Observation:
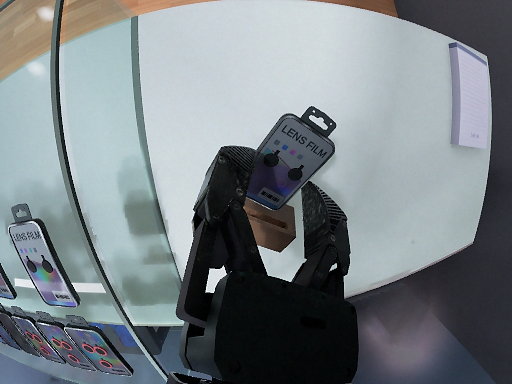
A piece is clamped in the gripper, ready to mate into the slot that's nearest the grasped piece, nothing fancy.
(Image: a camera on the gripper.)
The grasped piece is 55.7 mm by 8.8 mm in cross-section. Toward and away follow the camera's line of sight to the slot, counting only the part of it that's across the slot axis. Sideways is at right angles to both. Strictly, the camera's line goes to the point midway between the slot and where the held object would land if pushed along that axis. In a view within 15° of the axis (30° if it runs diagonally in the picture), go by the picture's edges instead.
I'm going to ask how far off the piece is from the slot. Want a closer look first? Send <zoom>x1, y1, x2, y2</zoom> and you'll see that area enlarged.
<zoom>170, 80, 340, 250</zoom>
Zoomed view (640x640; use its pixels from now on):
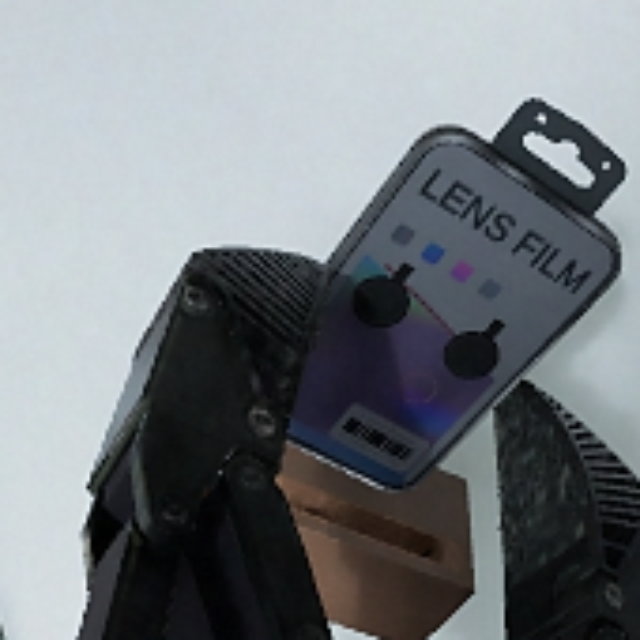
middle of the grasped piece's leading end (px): [317, 449]
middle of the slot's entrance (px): [357, 519]
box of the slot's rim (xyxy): [263, 471, 443, 564]
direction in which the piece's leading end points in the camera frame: [-0.53, 0.63, 0.57]
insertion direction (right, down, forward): [-0.44, 0.66, 0.61]
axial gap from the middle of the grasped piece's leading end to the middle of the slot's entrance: 16.4 mm
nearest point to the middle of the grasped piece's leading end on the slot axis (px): [385, 483]
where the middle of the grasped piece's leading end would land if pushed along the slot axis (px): [292, 487]
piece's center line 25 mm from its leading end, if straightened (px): [361, 384]
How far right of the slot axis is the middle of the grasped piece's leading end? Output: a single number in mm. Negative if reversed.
-20.0
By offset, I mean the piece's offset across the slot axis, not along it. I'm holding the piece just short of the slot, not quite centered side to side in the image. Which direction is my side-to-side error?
Leftward.
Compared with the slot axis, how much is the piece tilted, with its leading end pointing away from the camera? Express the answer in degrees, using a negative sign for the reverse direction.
-3
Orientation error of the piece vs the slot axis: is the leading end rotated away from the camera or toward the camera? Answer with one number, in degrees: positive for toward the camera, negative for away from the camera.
+3
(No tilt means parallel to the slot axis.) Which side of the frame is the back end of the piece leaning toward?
Right
